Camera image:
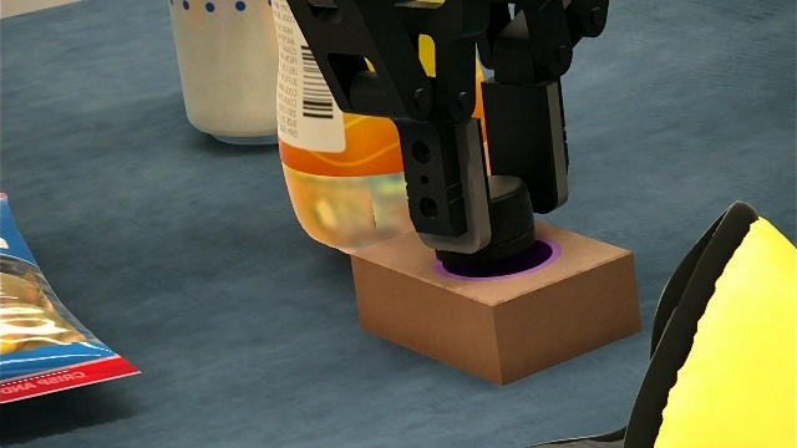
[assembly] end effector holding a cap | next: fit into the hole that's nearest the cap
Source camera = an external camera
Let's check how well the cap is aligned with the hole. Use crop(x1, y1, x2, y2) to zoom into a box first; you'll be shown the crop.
crop(370, 170, 600, 400)
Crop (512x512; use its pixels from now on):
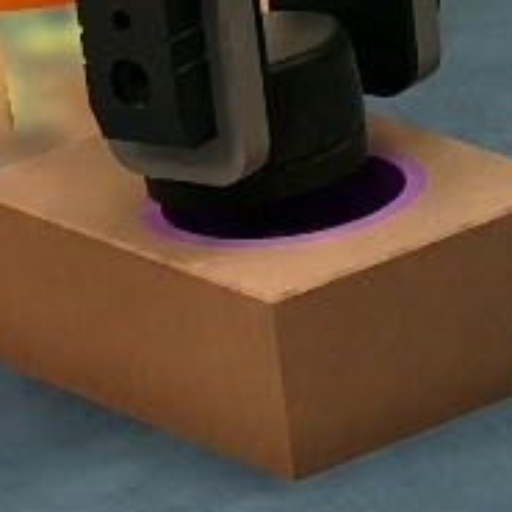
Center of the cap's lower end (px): (259, 172)
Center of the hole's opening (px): (283, 194)
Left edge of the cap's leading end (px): (147, 194)
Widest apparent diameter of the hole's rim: 247 px
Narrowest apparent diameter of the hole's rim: 84 px
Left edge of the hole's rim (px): (160, 210)
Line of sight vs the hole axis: 70 deg
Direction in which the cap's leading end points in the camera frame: [0.20, 0.94, 0.27]
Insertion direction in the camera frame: [0.13, 0.94, 0.32]
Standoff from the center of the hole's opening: 1.9 mm
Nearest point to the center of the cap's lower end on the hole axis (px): (281, 179)
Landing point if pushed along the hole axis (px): (261, 186)
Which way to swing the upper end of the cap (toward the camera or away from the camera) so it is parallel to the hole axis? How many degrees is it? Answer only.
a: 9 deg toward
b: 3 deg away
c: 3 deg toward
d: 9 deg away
c
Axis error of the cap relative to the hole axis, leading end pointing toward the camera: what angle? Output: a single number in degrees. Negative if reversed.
3
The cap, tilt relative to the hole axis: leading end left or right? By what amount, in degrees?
Right, 4 deg
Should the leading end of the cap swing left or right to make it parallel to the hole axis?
Left
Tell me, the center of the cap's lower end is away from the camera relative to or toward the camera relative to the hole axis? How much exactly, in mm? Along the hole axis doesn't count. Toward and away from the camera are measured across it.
Away, 3.8 mm
